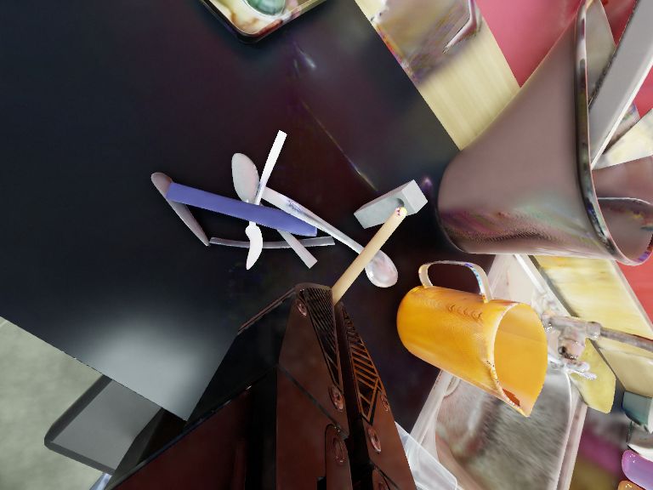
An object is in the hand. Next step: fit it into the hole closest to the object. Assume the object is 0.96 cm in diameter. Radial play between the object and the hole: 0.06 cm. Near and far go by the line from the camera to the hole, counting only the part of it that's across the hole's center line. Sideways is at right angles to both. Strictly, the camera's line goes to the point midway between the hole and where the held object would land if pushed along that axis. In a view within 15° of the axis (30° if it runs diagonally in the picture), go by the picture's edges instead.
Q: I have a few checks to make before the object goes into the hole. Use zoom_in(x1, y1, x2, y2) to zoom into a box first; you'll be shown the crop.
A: zoom_in(350, 160, 450, 260)
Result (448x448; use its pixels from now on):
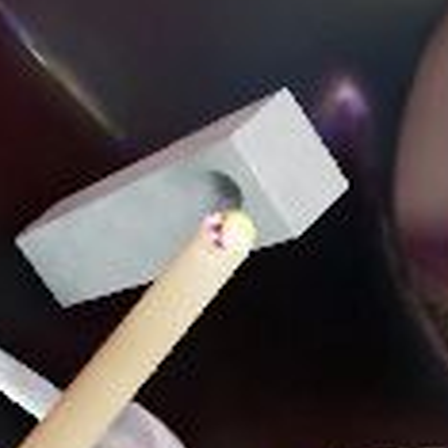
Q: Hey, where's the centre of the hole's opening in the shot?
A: x=217, y=194
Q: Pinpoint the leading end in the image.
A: x=237, y=222
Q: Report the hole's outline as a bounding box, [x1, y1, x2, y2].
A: [193, 169, 243, 218]
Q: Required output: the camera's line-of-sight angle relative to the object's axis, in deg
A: 38
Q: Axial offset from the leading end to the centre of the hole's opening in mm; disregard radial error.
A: 4 mm
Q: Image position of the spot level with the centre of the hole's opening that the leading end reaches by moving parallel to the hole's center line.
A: x=249, y=211
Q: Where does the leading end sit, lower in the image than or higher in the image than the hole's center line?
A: lower
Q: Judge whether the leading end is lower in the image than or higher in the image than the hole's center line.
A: lower
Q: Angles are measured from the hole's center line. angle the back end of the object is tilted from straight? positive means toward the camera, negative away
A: +11°
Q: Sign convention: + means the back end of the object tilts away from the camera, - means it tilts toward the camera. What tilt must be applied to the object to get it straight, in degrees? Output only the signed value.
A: +11
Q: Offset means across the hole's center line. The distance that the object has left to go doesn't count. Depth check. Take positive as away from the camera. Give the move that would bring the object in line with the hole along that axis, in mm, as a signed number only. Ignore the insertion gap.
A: +2
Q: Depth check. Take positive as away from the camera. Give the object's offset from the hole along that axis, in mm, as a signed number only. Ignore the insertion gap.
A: -2
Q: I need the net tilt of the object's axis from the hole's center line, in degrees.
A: 12
